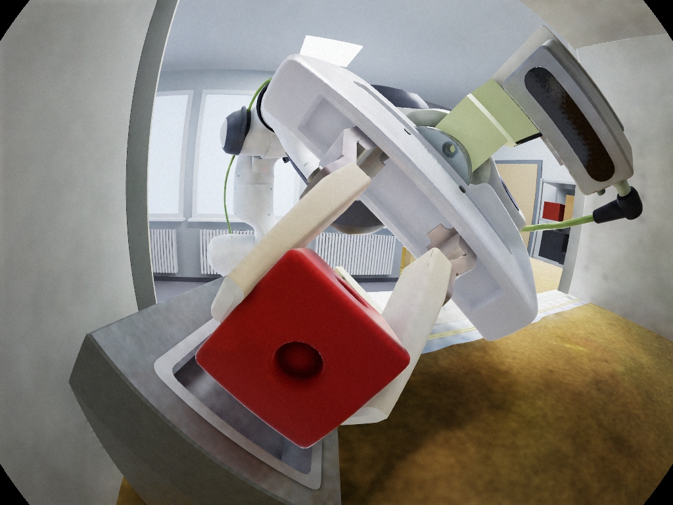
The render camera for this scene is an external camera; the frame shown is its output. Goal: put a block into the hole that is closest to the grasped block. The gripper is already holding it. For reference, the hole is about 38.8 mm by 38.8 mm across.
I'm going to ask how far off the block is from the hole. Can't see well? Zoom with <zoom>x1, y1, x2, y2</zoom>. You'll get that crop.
<zoom>100, 175, 430, 505</zoom>
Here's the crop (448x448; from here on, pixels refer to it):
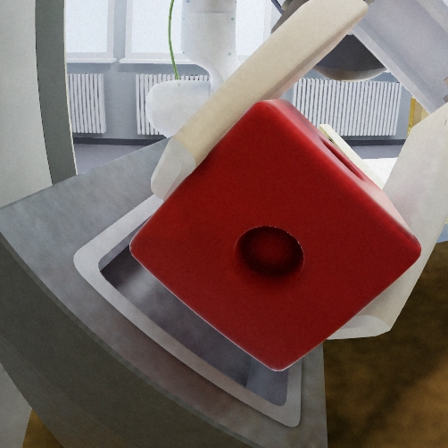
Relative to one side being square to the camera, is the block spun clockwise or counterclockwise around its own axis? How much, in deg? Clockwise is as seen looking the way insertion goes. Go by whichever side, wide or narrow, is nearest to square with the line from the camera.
10° counterclockwise
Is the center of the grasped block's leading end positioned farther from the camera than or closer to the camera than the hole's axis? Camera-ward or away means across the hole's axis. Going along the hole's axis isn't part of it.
farther
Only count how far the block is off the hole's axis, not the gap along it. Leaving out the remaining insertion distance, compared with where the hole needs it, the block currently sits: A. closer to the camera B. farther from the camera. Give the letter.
B
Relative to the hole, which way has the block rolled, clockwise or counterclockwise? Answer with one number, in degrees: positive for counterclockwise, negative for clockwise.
-2
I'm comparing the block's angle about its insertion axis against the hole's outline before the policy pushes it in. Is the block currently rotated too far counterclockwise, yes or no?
No.
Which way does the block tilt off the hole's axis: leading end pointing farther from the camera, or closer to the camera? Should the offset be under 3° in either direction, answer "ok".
ok
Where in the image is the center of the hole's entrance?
(217,288)
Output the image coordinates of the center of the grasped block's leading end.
(221,276)
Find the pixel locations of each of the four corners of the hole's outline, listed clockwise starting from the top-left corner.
(92,266), (175,194), (294,295), (285,411)
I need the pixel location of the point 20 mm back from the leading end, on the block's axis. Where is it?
(288,213)
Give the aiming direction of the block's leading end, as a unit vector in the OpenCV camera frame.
[-0.69, 0.72, 0.01]
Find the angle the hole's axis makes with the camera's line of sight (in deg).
57
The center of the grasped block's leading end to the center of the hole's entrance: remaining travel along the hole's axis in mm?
1.0 mm
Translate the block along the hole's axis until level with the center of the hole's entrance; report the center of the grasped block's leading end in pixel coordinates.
(218,279)
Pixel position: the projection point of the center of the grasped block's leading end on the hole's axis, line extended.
(220,285)
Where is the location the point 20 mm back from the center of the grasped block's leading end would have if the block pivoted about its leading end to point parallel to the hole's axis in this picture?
(287,213)
